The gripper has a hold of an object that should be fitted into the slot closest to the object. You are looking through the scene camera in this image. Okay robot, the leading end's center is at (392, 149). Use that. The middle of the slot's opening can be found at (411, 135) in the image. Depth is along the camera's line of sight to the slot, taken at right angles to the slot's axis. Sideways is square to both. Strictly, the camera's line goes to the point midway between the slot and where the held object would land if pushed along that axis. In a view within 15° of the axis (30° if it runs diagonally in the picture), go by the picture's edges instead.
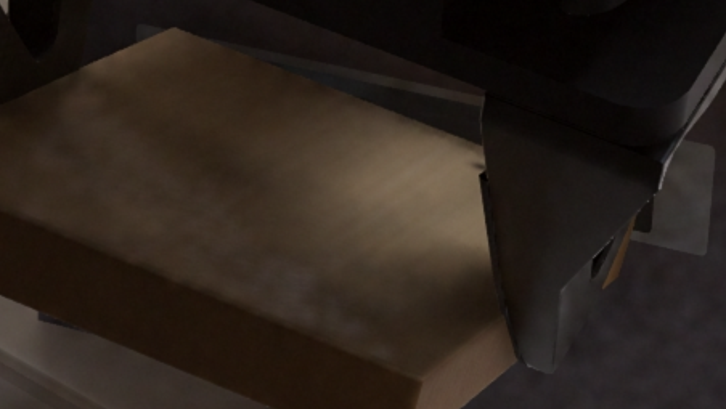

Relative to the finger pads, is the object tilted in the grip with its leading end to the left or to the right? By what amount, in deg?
0 deg
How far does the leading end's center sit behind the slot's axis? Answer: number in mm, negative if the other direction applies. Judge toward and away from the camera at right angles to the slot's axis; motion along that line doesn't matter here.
1
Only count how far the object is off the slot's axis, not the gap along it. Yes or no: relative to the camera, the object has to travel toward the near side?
Yes
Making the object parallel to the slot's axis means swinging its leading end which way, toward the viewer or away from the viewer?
Toward
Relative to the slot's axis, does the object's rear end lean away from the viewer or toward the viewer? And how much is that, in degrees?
7 deg toward
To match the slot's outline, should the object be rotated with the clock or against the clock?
against
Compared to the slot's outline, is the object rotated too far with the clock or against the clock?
with
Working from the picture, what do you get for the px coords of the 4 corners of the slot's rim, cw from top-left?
(185, 42), (658, 144), (651, 234), (183, 127)
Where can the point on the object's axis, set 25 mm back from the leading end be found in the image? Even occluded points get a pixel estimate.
(320, 193)
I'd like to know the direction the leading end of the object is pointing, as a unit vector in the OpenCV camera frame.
[0.36, -0.27, 0.89]
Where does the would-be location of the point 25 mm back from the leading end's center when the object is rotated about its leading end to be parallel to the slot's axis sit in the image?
(303, 204)
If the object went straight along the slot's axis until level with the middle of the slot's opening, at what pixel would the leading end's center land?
(408, 140)
